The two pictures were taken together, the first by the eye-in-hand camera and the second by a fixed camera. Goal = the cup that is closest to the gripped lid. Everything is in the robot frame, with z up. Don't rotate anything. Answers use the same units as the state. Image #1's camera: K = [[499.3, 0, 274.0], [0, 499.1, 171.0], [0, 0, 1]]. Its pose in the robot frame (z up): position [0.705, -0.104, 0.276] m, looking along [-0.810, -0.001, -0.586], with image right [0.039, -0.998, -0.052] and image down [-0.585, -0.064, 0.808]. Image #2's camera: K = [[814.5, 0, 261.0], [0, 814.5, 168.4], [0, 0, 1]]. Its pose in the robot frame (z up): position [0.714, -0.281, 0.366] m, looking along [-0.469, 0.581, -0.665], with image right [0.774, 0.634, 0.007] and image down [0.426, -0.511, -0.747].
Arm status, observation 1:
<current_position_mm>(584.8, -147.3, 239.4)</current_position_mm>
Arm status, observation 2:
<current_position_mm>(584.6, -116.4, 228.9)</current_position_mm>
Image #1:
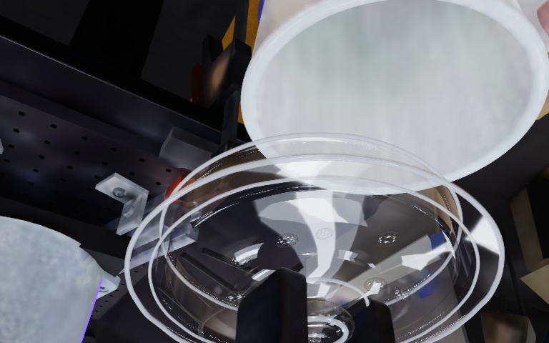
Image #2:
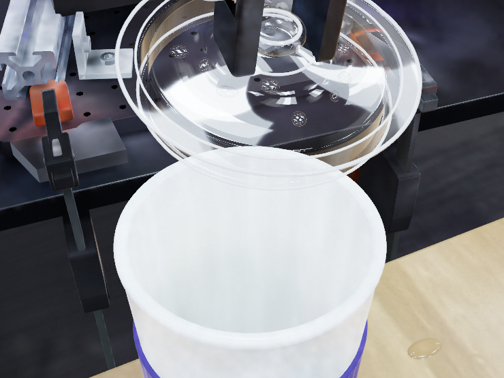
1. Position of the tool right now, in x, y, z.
(584.6, -116.4, 228.9)
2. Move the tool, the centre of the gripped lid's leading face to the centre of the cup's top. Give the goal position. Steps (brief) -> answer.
Now at (584.6, -116.4, 228.9)
Move by (12.2, -22.3, -38.8)
x: 584.6 + 12.2 = 596.8
y: -116.4 - 22.3 = -138.7
z: 228.9 - 38.8 = 190.1
So: (596.8, -138.7, 190.1)
